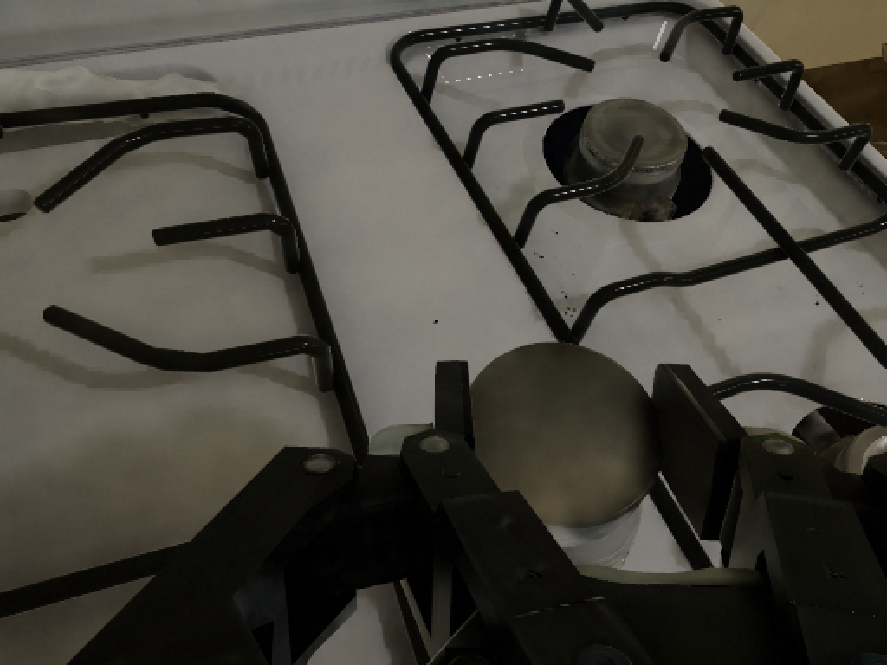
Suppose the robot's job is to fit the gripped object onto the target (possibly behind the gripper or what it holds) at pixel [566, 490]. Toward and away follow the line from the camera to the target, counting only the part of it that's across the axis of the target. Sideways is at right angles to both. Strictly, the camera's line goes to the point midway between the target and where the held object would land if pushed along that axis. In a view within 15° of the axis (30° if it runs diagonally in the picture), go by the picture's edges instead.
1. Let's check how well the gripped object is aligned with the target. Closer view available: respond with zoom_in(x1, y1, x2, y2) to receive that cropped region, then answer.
zoom_in(290, 265, 690, 665)
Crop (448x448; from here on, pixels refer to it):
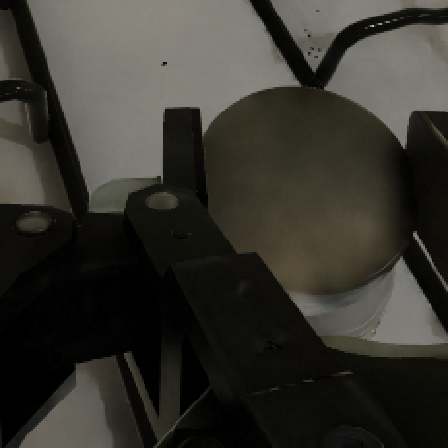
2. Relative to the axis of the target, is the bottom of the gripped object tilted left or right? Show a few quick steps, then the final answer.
Bottom at (294, 209)
10 mm back along its center line: (302, 189)
If it were straight, that would be at (305, 186)
The difference has a component of 1.7 px left
At about 5.12 px/mm, that's 1.7 / 5.12 = 0.3 mm
Its top leans asin(0.3 / 10) = 2° that way, so its bottom points right
Answer: Right
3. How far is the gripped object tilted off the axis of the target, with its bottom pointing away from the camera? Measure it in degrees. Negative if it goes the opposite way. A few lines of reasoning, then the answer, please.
Bottom at (294, 209)
10 mm back along its center line: (302, 189)
If it were straight, that would be at (305, 186)
The difference has a component of 3.8 px towards the camera
At about 4.23 px/mm, that's 3.8 / 4.23 = 0.9 mm
Its top leans asin(0.9 / 10) = 5° that way, so its bottom points away from the camera
Answer: +5
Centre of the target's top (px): (310, 252)
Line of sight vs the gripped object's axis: 26°
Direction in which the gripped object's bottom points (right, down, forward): [-0.05, 0.54, 0.84]
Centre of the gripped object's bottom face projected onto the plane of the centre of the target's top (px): (281, 234)
